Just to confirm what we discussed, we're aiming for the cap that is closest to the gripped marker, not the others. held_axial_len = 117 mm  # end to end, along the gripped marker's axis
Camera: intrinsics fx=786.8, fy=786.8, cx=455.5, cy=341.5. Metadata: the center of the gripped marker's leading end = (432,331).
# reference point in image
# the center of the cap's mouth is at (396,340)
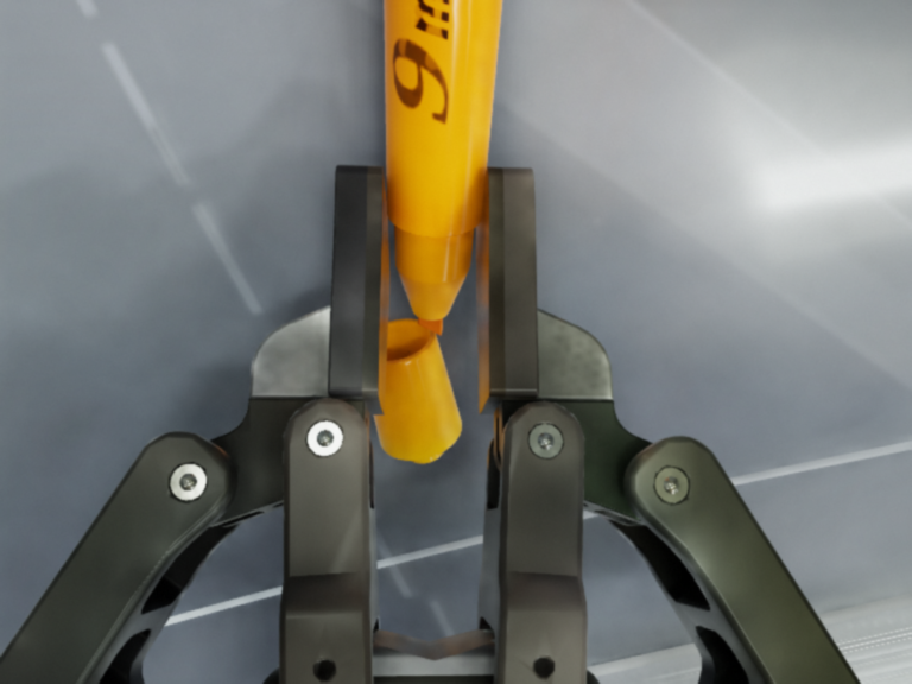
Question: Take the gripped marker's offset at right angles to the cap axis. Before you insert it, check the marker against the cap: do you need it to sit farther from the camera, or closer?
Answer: Farther

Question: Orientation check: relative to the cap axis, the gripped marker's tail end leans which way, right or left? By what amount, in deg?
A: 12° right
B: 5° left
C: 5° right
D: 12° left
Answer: A

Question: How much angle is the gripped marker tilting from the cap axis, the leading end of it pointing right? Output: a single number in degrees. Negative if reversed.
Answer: -12

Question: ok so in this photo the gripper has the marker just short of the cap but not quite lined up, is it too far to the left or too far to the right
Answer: too far to the right

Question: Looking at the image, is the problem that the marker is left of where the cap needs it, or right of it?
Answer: It's right of it.

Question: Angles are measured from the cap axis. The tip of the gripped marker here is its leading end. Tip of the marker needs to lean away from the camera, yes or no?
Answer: No

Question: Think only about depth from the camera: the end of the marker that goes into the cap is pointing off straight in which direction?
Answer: Away from the camera
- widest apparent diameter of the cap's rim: 68 px
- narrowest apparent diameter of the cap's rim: 37 px
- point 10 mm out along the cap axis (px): (385,298)
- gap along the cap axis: 2 mm
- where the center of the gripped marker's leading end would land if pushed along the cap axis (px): (435,341)
